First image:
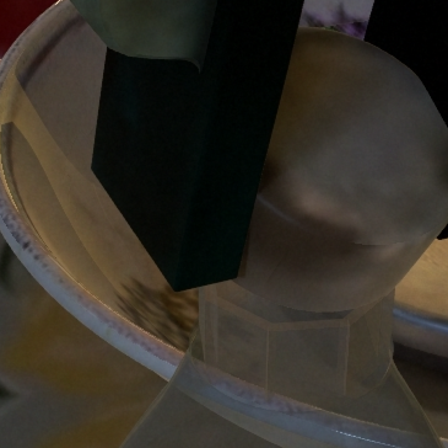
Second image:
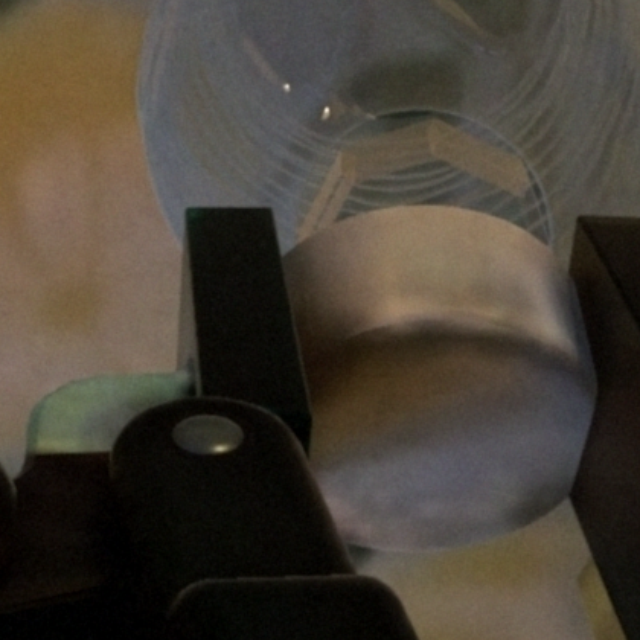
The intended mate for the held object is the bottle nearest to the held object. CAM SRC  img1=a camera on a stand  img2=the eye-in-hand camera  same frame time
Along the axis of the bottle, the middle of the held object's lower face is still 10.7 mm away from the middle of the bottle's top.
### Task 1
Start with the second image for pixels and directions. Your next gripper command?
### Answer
Tilt the held object's back end 27° toward the viewer, pivoting on its leading end. Move the held object 2.1 mm to the right and 1.7 mm toward the viewer. Then guide it straight on.
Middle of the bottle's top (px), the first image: [294, 270]
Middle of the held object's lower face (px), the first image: [293, 204]
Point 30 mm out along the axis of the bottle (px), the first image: [304, 32]
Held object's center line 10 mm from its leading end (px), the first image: [327, 150]
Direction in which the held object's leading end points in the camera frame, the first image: [-0.34, 0.53, 0.77]
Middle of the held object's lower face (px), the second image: [409, 323]
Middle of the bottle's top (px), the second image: [427, 267]
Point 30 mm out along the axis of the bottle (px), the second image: [442, 376]
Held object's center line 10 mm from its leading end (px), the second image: [421, 409]
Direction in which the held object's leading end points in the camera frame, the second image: [0.05, -0.68, 0.74]
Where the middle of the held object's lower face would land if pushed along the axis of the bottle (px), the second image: [405, 288]
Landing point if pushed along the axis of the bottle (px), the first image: [290, 284]

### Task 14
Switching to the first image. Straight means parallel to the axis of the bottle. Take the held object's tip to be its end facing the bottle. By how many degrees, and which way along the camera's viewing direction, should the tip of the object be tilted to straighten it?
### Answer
19° toward the camera

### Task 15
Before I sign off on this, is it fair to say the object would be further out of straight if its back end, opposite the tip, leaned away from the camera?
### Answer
No
